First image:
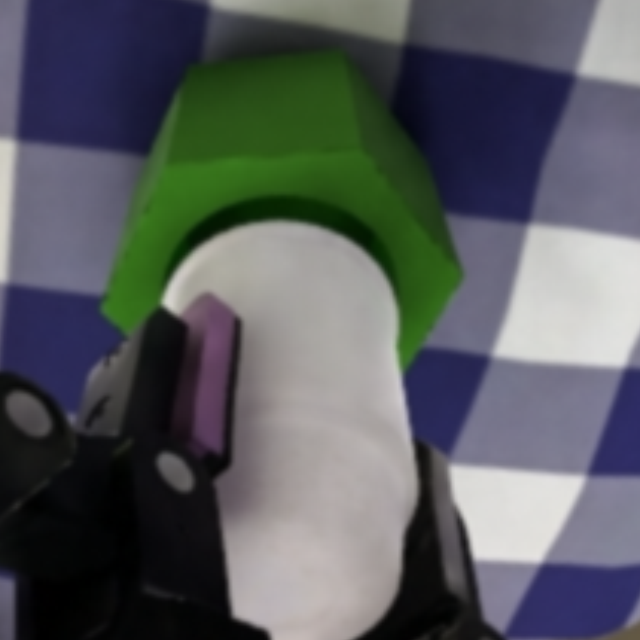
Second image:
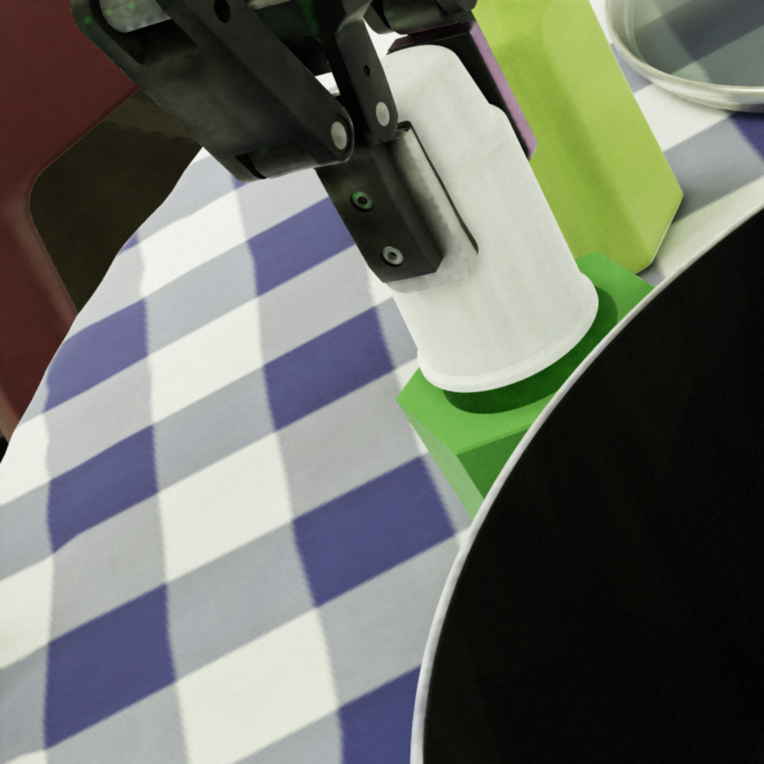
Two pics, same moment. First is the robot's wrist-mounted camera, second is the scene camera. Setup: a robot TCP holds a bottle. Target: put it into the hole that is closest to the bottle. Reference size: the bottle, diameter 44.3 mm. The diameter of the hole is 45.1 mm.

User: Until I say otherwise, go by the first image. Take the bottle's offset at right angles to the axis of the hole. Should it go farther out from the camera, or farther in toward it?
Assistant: Farther in toward the camera, 2.1 mm.
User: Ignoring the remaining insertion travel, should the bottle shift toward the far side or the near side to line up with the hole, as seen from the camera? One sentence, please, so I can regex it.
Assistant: It should shift toward the near side.
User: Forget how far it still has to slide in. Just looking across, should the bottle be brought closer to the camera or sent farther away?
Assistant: closer
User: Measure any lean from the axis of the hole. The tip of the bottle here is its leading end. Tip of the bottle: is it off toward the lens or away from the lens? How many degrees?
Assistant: Away from the lens, 4.2°
